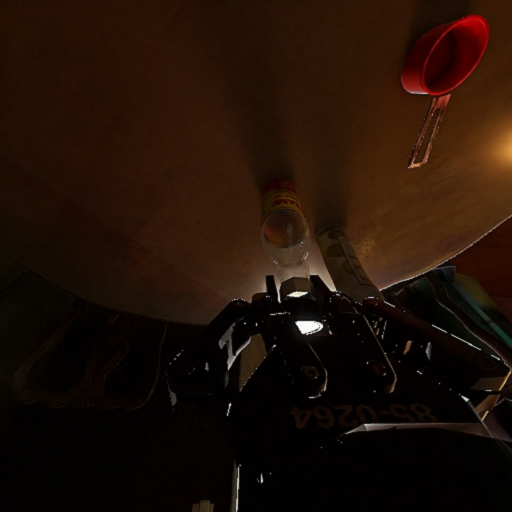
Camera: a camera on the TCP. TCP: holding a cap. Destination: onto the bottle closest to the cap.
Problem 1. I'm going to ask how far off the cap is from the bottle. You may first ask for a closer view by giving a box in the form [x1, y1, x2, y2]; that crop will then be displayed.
[260, 260, 360, 360]
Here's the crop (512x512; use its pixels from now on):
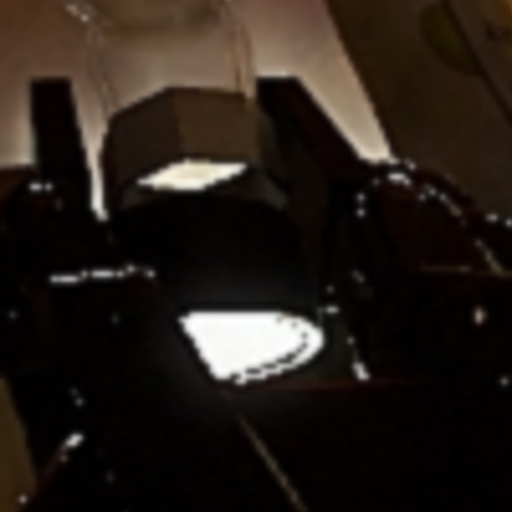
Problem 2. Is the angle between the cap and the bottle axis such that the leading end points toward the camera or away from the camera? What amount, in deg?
toward, 9°
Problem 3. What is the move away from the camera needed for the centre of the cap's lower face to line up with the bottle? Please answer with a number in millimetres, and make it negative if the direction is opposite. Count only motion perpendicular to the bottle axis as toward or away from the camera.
-0.4
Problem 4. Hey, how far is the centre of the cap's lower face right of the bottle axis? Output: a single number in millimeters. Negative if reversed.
-3.6
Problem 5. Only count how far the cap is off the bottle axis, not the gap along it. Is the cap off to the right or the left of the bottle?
It's off to the left.
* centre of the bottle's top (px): (199, 211)
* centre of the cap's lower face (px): (181, 242)
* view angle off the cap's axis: 68°
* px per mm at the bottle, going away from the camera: 3.6
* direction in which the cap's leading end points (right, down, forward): [-0.03, -0.78, 0.63]
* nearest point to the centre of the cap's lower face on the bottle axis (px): (204, 238)
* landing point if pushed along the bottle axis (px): (176, 215)
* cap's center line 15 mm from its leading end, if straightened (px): (196, 333)
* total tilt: 9°
